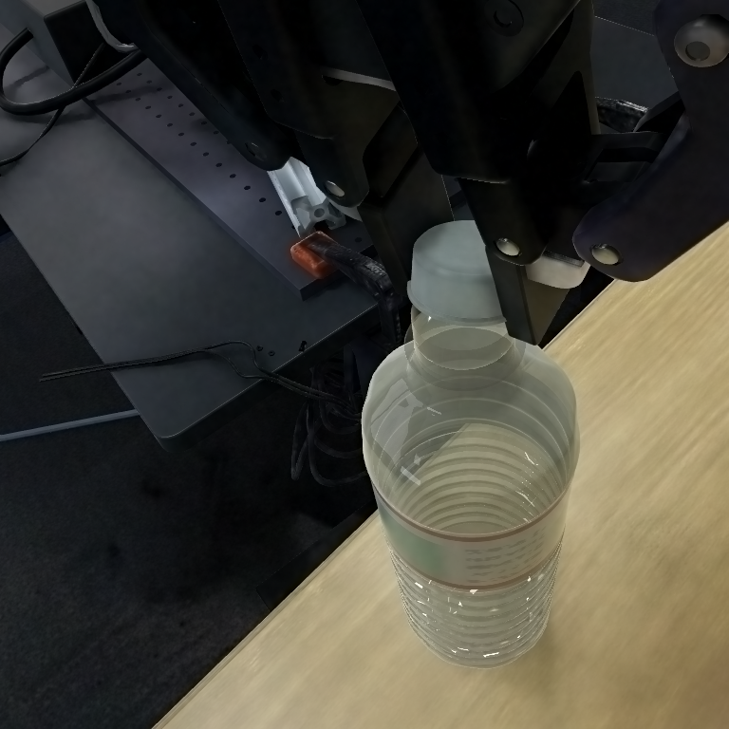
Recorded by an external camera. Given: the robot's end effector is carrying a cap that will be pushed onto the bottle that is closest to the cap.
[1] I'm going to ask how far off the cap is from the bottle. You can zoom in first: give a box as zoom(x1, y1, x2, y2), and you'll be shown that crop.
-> zoom(380, 210, 590, 420)
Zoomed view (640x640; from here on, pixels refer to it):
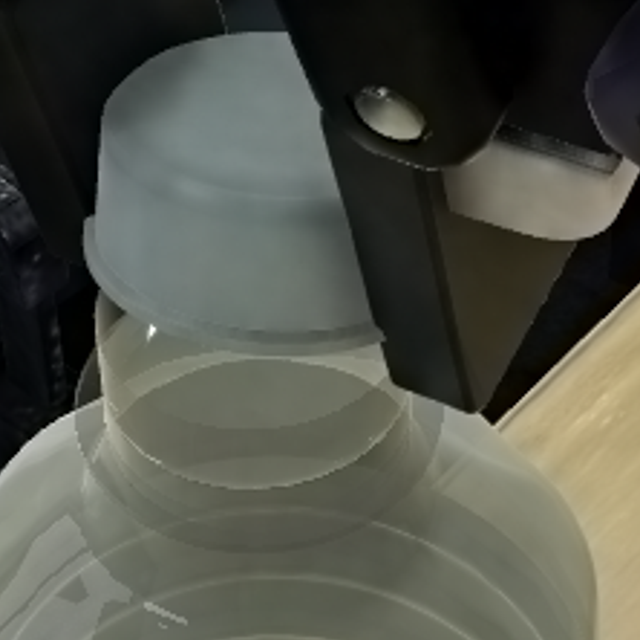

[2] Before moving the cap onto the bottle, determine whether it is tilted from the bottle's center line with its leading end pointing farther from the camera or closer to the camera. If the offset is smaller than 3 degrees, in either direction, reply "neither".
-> closer

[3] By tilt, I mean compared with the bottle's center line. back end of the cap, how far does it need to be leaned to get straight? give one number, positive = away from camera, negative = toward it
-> -12°

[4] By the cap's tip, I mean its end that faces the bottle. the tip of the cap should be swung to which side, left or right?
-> right

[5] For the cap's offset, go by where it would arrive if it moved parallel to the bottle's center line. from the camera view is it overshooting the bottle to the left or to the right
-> to the right

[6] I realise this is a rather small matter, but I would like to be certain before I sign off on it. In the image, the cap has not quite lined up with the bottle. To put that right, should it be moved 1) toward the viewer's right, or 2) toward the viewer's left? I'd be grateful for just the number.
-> 2

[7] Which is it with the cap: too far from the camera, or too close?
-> Too far from the camera, 3 mm.

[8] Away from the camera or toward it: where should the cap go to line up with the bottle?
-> Toward it
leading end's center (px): (269, 248)
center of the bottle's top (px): (254, 368)
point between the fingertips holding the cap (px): (319, 229)
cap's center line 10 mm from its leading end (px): (279, 137)
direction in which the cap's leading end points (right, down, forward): [0.02, 0.78, 0.63]
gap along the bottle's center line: 11 mm
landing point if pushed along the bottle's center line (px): (272, 343)
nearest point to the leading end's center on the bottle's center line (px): (250, 274)
